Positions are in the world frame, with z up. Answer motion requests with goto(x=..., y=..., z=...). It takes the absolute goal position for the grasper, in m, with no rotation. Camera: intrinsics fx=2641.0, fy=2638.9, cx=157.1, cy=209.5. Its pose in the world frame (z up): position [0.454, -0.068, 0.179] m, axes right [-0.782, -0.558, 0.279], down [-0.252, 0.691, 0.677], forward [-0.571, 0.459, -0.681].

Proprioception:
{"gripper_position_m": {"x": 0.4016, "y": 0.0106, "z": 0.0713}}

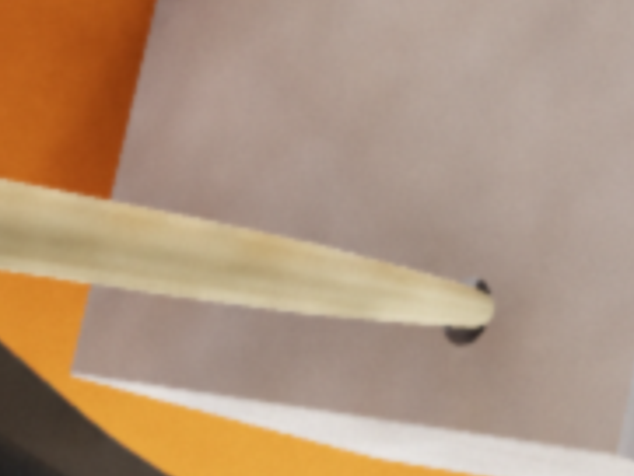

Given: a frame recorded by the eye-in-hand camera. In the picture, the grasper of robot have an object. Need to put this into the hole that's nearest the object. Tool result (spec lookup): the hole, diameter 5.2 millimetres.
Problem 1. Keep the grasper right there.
goto(x=0.4016, y=0.0106, z=0.0713)

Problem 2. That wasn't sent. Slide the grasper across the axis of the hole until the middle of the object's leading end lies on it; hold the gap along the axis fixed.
goto(x=0.4016, y=0.0138, z=0.0675)
